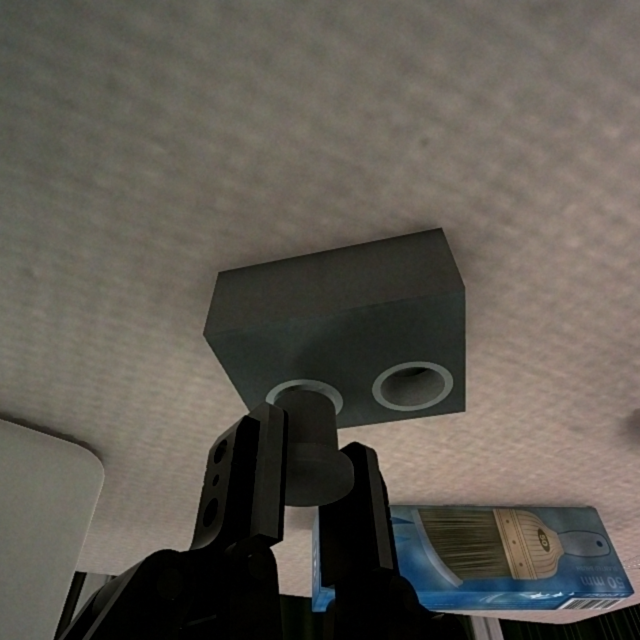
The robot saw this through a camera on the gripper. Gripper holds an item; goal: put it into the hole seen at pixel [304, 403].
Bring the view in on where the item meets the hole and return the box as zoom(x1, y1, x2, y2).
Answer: zoom(180, 280, 440, 540)
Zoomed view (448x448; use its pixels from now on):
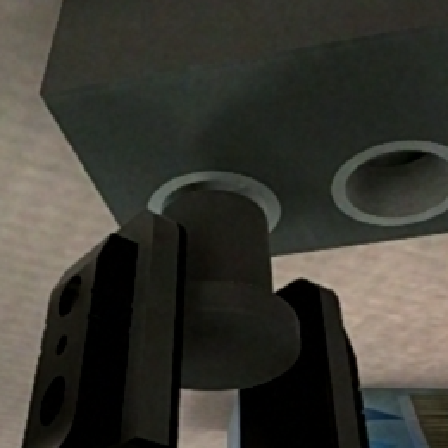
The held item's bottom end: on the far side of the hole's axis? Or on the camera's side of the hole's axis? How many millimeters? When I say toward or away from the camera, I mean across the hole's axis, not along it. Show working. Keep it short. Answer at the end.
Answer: Leading end at [213, 219], hole at [214, 212]
Gap along the axis ≈ 12.4 mm
Pushed straight in, it lands at [214, 168]
Its miss has a component of 44.0 px towards the camera
Scale that way ≈ 2.83 px/mm
Offset = 44.0 / 2.83 = 15.5 mm
=> Camera's side, 15.5 mm
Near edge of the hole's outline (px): [214, 179]
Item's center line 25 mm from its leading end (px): [211, 341]
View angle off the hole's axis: 55°
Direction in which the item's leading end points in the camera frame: [-0.01, -0.69, 0.72]
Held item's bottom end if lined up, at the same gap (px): [213, 262]
